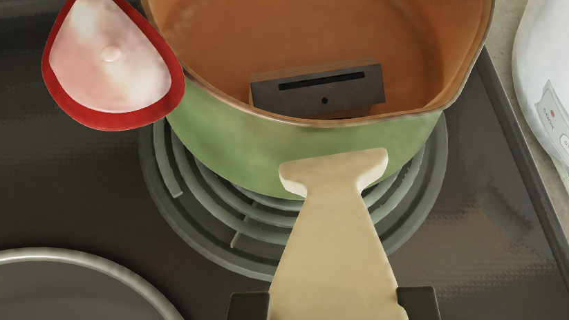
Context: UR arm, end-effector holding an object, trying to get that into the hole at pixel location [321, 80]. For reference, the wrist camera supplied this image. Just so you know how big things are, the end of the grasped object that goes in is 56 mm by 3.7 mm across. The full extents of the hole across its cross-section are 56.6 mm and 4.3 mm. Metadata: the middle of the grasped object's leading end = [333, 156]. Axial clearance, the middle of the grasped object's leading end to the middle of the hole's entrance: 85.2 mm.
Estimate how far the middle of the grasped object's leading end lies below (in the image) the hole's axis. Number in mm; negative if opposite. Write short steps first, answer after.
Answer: Leading end at [333, 156], hole at [321, 80]
Gap along the axis ≈ 85.2 mm
Pushed straight in, it lands at [320, 120]
Its miss has a component of 39.8 px down in the image
Scale that way ≈ 1.5 px/mm
Offset = 39.8 / 1.5 = 26.5 mm
So: +26.5

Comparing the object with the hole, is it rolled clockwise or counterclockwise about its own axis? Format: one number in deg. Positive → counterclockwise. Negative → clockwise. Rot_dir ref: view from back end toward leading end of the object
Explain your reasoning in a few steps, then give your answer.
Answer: Across its leading end, its midline runs from [290, 162] to [377, 149]
Matched to the hole, that would run from [290, 162] to [377, 149]
So it's rolled about 0°
So: 0

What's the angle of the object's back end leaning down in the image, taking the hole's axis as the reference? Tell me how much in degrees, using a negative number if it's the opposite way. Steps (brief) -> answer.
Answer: Leading end at [333, 156]
50 mm back along its center line: [333, 168]
If it were straight, that would be at [345, 184]
The difference has a component of 15.7 px up in the image
At about 2.03 px/mm, that's 15.7 / 2.03 = 7.7 mm
Its back end leans asin(7.7 / 50) = 9° that way, so its leading end points down in the image
So: -9

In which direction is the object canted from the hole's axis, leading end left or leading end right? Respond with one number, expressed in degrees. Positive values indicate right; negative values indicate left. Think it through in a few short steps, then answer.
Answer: Leading end at [333, 156]
50 mm back along its center line: [333, 168]
If it were straight, that would be at [345, 184]
The difference has a component of 11.4 px left
At about 2.09 px/mm, that's 11.4 / 2.09 = 5.5 mm
Its back end leans asin(5.5 / 50) = 6° that way, so its leading end points right
So: +6

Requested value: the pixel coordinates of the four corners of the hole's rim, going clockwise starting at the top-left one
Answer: [278, 84], [364, 71], [365, 77], [279, 90]

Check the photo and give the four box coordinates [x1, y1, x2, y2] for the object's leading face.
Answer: [290, 147, 377, 164]

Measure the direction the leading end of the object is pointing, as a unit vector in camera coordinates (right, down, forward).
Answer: [-0.04, -0.01, 1.00]

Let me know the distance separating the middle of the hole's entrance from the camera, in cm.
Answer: 48.1 cm

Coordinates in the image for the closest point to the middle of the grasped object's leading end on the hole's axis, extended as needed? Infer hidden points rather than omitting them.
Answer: [336, 108]
